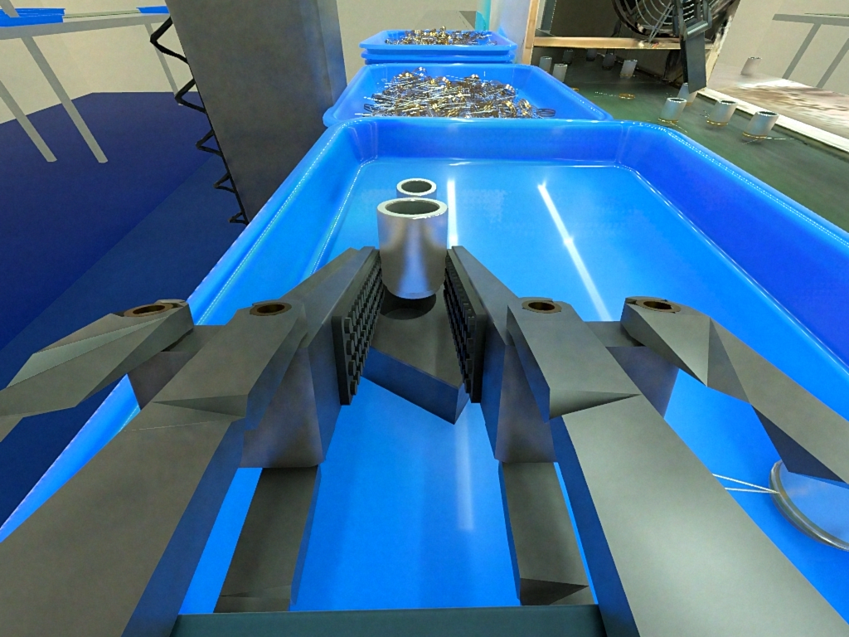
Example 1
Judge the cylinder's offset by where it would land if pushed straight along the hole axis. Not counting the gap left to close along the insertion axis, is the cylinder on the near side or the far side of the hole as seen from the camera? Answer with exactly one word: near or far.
near

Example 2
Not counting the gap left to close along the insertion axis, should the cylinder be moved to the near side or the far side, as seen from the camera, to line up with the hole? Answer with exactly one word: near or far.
far

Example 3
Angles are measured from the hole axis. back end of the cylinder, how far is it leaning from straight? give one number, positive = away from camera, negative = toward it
+10.4°

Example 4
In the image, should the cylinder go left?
Yes

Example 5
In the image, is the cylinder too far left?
No

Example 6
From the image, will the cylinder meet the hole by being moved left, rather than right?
Yes
